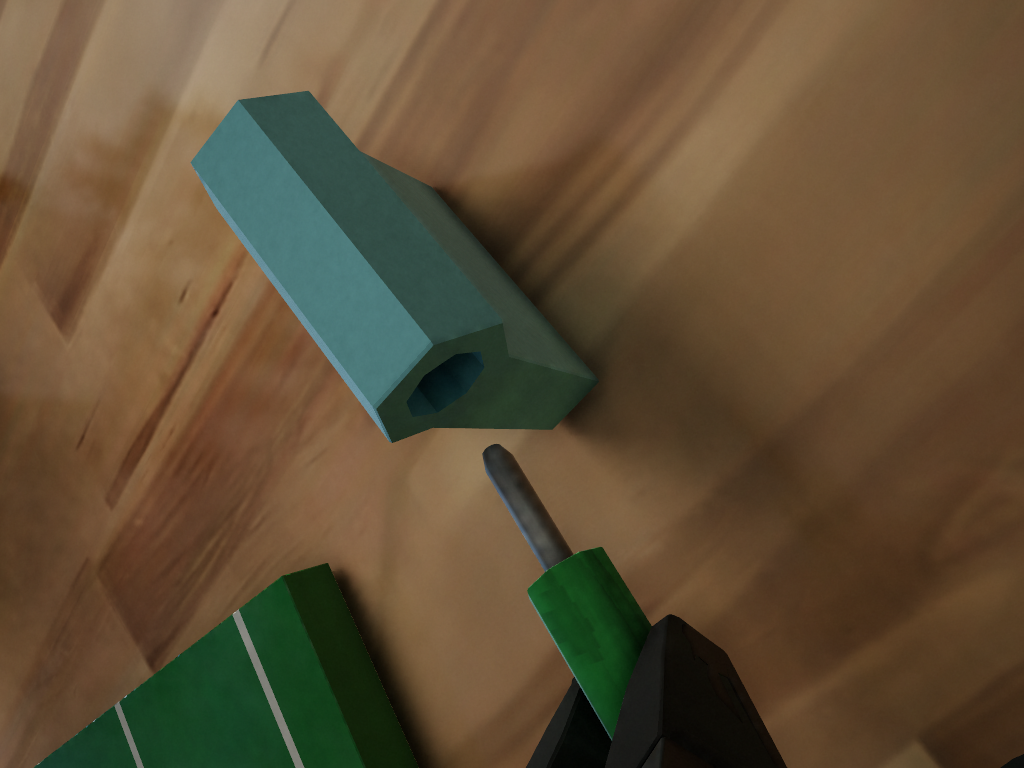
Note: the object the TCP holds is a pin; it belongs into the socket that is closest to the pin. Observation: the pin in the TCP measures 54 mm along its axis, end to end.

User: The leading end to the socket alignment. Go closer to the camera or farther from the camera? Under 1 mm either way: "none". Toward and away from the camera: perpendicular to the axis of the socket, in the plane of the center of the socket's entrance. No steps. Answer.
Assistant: closer
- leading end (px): x=490, y=448
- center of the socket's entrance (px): x=446, y=384
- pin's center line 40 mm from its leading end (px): x=623, y=668
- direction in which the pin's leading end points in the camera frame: [-0.49, -0.78, 0.40]
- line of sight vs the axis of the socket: 65.0°
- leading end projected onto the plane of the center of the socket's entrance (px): x=458, y=407
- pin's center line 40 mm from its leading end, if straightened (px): x=649, y=650
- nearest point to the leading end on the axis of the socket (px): x=479, y=427
